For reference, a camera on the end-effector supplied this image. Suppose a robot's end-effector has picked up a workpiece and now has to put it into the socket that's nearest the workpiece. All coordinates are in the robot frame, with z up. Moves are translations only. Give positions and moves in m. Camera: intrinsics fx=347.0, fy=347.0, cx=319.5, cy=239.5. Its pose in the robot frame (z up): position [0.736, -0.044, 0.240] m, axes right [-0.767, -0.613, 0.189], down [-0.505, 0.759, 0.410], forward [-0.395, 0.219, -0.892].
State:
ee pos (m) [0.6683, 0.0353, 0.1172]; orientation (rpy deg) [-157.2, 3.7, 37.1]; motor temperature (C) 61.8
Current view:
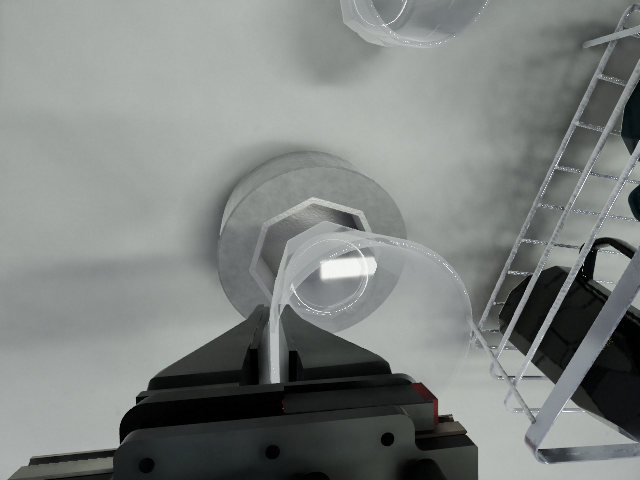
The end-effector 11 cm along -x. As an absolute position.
[0.5583, 0.0353, 0.1172]
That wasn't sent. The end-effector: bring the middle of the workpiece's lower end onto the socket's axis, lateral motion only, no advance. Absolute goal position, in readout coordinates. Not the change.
[0.6761, 0.0354, 0.1172]
